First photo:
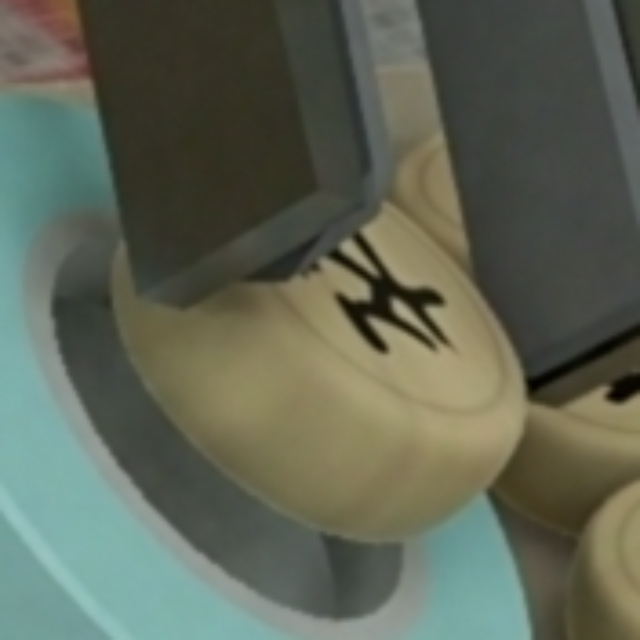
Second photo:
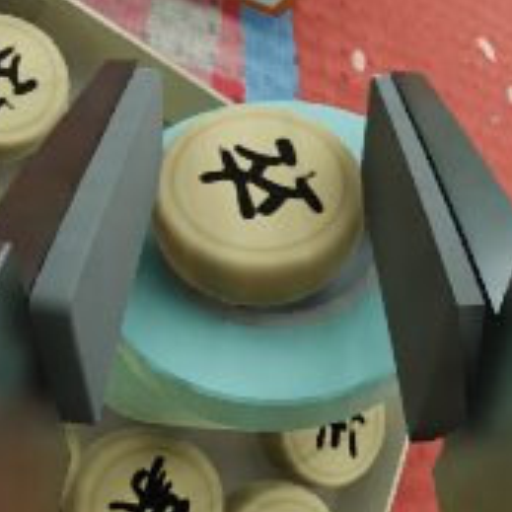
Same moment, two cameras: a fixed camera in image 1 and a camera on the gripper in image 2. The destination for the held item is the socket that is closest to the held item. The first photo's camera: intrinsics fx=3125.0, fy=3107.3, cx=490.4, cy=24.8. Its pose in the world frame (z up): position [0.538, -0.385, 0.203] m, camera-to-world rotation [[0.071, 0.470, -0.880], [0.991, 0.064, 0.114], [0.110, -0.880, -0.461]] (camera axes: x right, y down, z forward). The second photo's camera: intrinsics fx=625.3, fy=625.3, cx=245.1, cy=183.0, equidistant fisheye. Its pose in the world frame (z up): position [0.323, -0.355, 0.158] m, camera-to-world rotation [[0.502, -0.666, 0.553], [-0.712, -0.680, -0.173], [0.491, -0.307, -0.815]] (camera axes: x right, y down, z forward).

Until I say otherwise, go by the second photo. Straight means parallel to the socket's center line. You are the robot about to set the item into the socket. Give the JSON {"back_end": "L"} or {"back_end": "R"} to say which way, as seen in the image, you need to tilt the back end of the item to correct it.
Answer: {"back_end": "L"}
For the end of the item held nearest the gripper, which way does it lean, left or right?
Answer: right
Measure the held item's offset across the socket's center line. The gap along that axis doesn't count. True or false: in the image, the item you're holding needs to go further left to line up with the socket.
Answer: False
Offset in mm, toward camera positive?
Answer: 1.7 mm
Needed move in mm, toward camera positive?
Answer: -1.7 mm
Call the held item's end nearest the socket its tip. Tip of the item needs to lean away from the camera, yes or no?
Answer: No
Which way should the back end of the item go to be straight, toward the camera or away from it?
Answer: Away from the camera, by 4°.
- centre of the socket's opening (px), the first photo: (232,422)
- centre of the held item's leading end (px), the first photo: (267,396)
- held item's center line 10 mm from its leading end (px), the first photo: (362,293)
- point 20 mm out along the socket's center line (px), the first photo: (449,232)
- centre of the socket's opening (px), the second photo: (276,222)
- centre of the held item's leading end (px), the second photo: (256,225)
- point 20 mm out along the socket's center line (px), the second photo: (275,116)
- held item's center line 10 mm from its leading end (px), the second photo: (259,180)
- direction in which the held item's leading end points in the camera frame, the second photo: [-0.02, 0.63, 0.78]
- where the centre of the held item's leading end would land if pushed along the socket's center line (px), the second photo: (257,231)
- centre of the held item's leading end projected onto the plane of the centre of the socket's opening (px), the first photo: (252,410)
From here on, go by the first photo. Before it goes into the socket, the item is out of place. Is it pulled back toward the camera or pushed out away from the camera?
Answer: Pushed out
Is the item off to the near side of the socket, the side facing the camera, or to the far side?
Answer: far
